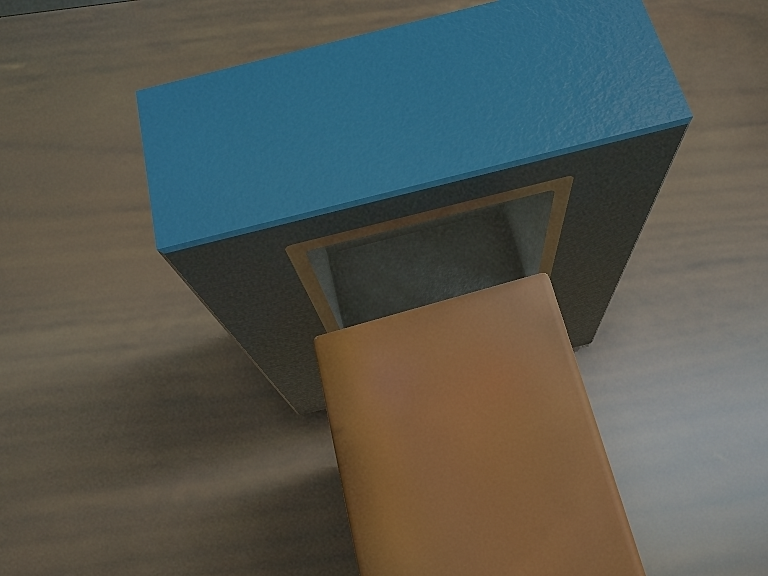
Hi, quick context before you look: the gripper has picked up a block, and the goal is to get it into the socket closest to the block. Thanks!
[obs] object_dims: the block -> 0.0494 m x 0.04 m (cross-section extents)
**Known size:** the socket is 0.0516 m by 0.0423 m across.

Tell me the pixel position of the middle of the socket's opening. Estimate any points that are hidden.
(435, 279)

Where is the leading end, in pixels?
(446, 343)

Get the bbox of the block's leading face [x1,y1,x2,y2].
[310, 268, 551, 398]

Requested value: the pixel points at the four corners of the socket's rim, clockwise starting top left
(304, 251), (555, 189), (533, 300), (347, 346)

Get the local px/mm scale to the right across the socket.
5.2

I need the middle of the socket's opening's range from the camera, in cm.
16.0 cm

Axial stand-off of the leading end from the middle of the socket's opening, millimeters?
12 mm

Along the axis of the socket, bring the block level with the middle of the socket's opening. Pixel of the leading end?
(430, 286)

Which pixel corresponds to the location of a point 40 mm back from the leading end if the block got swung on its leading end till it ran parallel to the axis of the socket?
(504, 559)

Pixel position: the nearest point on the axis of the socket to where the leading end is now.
(451, 338)

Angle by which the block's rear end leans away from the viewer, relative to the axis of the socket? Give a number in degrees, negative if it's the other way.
0

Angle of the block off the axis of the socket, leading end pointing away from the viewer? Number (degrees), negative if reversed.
0

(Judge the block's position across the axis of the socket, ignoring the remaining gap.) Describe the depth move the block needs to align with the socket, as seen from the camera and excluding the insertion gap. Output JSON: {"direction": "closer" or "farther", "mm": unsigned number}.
{"direction": "closer", "mm": 3}

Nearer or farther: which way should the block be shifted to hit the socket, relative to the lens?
Nearer

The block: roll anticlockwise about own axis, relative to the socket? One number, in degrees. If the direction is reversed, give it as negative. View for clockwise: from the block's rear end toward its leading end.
6

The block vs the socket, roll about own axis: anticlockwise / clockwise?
Anticlockwise

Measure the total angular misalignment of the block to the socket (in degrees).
0 degrees
